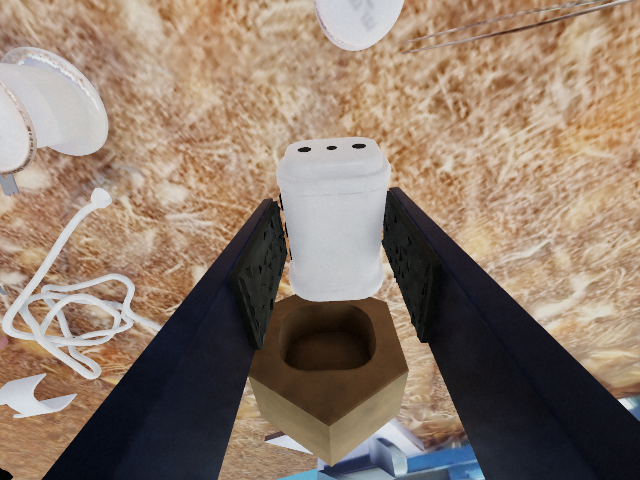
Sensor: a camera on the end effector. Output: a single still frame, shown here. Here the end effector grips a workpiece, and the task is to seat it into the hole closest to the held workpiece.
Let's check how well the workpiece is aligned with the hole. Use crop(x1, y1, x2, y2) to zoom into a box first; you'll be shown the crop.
crop(120, 100, 450, 430)
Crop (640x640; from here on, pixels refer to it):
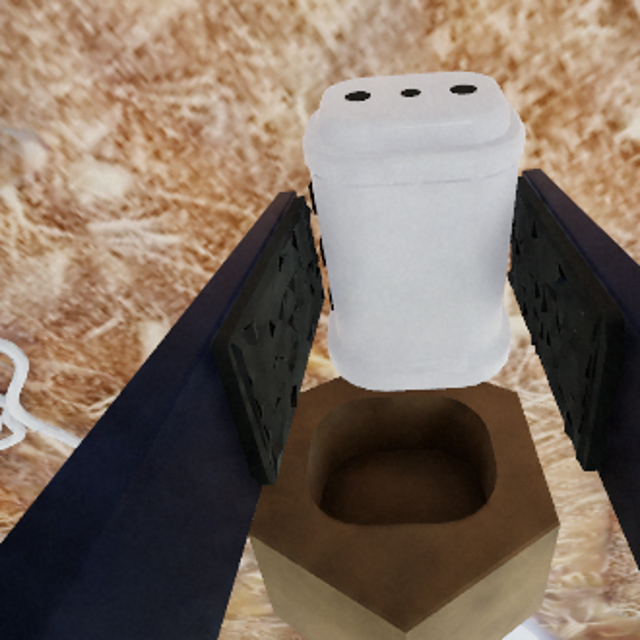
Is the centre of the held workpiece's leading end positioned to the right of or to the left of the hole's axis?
right
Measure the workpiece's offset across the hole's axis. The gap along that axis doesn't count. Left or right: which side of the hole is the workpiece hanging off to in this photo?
right
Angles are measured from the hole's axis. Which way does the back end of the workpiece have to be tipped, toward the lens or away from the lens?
Away from the lens
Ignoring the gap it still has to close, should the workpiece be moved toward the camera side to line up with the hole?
Yes
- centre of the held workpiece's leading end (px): [417, 333]
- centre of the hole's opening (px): [400, 451]
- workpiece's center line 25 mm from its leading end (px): [415, 254]
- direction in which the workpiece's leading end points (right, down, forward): [0.06, 0.77, 0.64]
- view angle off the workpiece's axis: 43.0°
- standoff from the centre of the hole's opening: 26.8 mm
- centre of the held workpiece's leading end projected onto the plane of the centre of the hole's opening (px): [419, 410]
